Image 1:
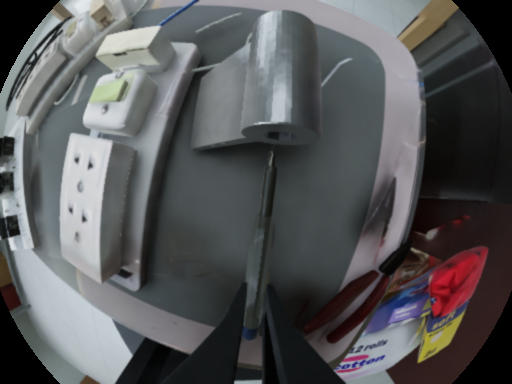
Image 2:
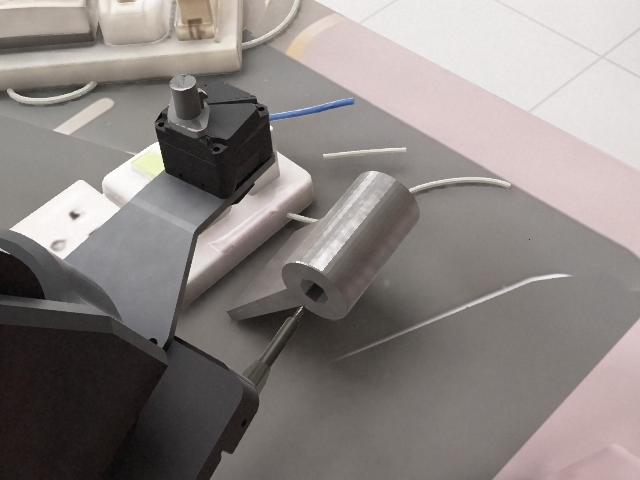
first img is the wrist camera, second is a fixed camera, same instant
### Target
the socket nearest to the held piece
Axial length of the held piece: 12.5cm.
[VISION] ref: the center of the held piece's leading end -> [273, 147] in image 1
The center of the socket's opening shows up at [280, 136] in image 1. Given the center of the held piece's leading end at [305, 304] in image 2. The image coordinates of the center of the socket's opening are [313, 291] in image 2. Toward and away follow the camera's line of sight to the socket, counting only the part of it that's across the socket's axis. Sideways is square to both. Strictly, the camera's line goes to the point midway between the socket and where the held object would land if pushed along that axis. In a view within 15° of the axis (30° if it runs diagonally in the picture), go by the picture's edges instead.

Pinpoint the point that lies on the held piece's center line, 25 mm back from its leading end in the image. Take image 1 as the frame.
[266, 204]
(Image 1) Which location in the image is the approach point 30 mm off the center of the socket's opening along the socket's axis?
[275, 212]
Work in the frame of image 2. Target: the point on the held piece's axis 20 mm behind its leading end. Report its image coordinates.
[277, 344]
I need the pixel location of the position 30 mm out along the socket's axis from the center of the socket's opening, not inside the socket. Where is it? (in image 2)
[270, 345]
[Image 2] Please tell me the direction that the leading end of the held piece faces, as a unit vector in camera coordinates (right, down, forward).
[0.54, -0.77, 0.35]
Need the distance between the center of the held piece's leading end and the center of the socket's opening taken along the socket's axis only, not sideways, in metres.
0.0037
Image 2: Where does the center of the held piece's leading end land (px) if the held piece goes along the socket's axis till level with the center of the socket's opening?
[310, 298]
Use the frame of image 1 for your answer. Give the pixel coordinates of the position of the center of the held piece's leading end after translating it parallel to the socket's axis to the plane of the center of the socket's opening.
[273, 138]
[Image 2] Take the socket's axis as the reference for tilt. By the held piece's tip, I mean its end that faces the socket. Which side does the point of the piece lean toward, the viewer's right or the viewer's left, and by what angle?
The viewer's left, 4°
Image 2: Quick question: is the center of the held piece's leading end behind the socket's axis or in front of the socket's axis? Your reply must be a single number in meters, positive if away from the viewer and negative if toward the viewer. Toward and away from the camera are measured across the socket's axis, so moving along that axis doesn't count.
0.0061
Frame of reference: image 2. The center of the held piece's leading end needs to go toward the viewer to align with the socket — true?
Yes
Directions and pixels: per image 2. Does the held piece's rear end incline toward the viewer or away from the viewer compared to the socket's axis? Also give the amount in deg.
10° away
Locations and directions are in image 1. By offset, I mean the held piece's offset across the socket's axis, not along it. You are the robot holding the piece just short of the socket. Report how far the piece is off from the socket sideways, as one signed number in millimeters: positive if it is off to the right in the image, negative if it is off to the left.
-2.8 mm
